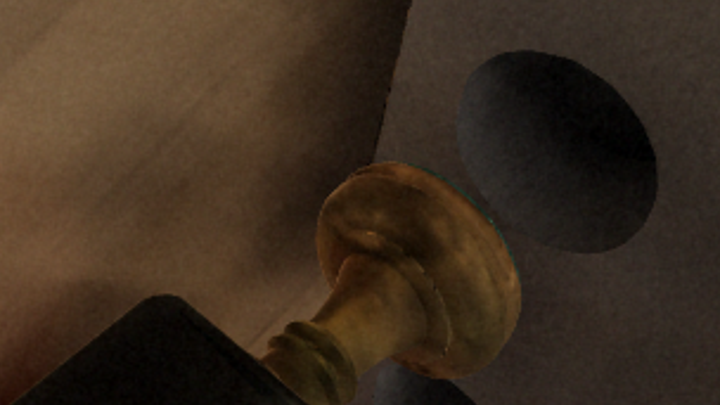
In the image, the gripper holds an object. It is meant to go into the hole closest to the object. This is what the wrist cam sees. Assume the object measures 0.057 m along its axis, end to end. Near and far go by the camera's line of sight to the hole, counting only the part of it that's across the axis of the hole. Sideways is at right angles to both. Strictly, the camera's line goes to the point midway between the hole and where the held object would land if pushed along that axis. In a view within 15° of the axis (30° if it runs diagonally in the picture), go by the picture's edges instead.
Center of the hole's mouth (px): (547, 154)
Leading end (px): (432, 252)
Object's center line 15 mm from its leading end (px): (369, 311)
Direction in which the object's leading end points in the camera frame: [0.62, -0.38, 0.69]
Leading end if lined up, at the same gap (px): (479, 215)
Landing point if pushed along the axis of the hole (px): (501, 190)
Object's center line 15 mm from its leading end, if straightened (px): (369, 307)
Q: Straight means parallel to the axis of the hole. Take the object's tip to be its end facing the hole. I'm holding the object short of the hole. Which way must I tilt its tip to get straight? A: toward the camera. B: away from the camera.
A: B
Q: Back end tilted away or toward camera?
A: away
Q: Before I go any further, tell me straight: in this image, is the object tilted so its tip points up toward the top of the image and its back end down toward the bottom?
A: Yes
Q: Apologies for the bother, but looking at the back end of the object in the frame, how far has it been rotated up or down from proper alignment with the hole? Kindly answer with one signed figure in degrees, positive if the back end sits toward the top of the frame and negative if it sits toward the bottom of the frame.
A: -2°
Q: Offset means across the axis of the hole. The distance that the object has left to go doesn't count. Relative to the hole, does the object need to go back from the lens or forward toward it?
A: Forward toward the lens, 12.4 mm.
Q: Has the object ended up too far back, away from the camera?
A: Yes
